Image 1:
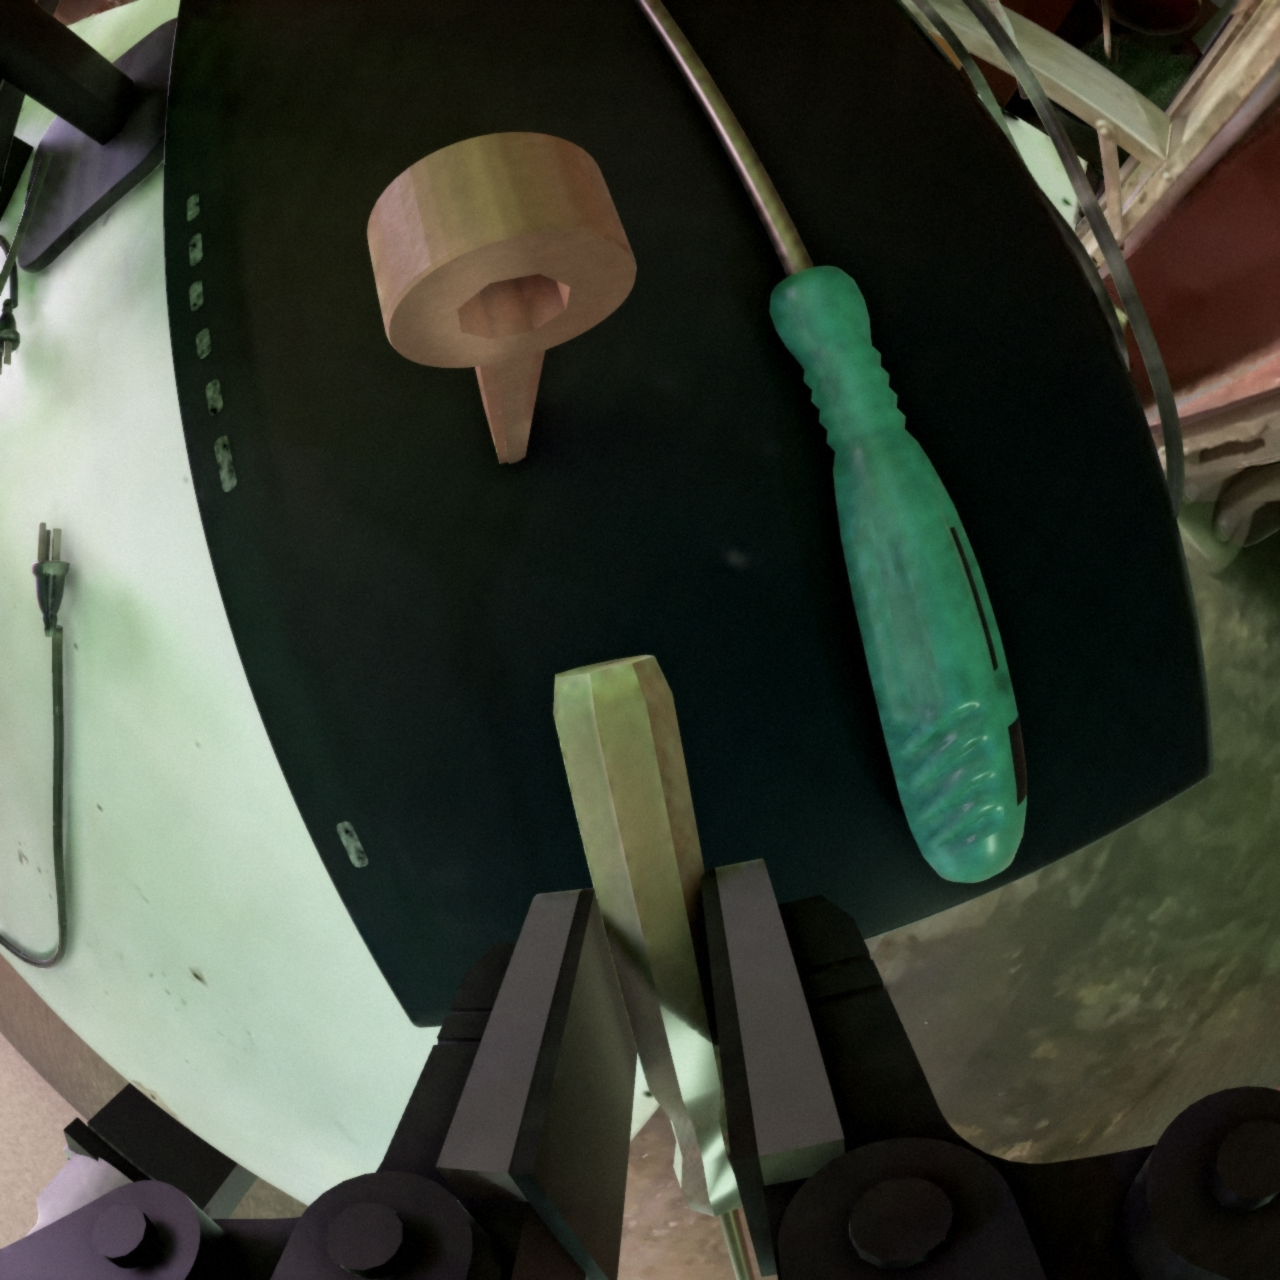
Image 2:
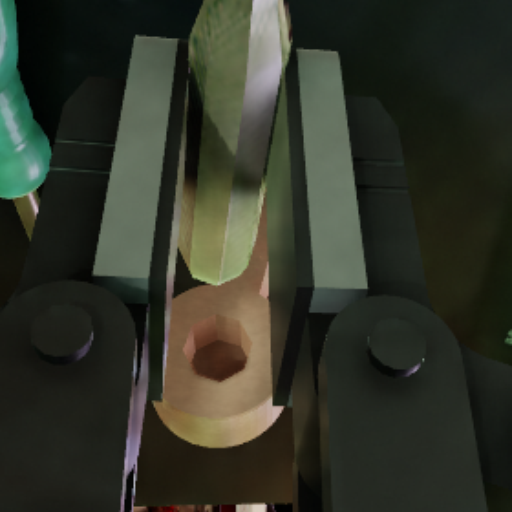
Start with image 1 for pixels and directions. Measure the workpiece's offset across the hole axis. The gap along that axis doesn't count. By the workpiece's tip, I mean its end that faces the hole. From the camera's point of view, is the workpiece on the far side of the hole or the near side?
The near side
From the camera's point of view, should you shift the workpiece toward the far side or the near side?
The far side
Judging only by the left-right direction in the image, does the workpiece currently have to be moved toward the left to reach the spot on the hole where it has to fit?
No
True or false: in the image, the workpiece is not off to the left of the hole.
False
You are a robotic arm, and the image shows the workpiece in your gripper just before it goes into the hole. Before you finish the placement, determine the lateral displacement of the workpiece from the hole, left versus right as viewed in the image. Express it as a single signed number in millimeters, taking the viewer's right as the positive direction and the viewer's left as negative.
-1.7 mm
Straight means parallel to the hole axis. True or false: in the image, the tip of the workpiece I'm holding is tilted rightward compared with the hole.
True
